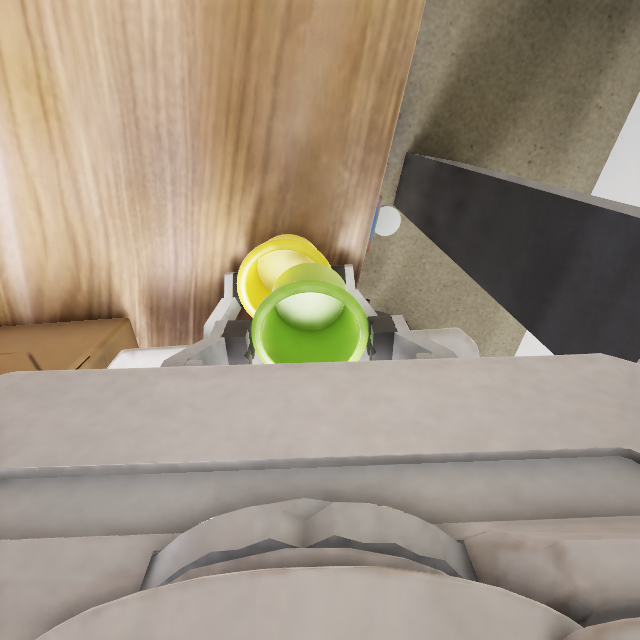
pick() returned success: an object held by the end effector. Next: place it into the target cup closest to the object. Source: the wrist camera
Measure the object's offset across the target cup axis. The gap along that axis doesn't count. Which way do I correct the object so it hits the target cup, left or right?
left
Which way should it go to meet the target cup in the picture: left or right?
Left
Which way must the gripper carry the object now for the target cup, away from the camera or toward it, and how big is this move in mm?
Away from the camera, 2.7 mm.
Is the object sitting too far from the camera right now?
No
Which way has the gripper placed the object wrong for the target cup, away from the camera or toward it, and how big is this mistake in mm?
Toward the camera, 2.7 mm.
